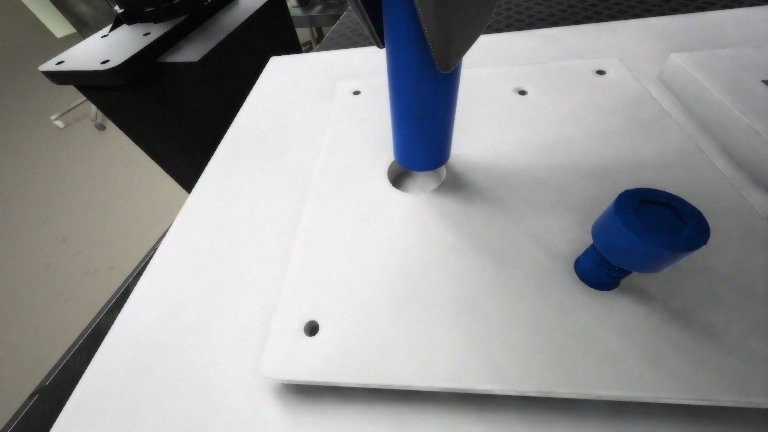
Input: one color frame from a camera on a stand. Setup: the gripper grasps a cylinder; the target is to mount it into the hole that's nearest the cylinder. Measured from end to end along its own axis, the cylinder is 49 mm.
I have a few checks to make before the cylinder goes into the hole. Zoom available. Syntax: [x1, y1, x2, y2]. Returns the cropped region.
[320, 20, 560, 260]
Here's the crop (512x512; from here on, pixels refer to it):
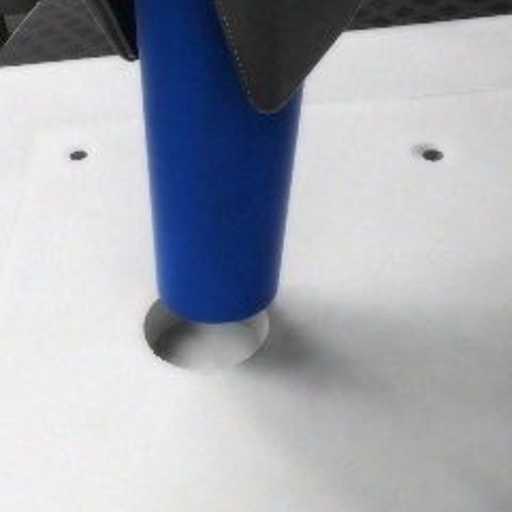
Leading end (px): [216, 285]
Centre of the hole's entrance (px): [205, 322]
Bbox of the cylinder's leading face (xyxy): [156, 248, 278, 326]
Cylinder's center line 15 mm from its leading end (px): [219, 178]
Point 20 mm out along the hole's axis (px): [201, 195]
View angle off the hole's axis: 44°
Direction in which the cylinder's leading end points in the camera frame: [0.09, 0.61, 0.78]
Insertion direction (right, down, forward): [0.12, 0.58, 0.81]
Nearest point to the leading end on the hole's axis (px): [204, 291]
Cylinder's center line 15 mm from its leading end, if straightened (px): [215, 182]
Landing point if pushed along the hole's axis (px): [216, 316]

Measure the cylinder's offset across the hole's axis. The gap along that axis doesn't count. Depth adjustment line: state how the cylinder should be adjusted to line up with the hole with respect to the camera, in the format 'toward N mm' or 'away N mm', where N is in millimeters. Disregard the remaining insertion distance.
toward 1.1 mm

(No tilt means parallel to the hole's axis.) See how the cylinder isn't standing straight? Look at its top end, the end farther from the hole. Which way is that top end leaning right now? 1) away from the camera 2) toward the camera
1

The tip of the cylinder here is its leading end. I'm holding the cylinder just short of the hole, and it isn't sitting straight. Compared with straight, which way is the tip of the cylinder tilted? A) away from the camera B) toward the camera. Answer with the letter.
B

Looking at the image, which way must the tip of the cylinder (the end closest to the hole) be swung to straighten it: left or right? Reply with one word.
right

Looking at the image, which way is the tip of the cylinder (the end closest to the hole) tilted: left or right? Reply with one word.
left
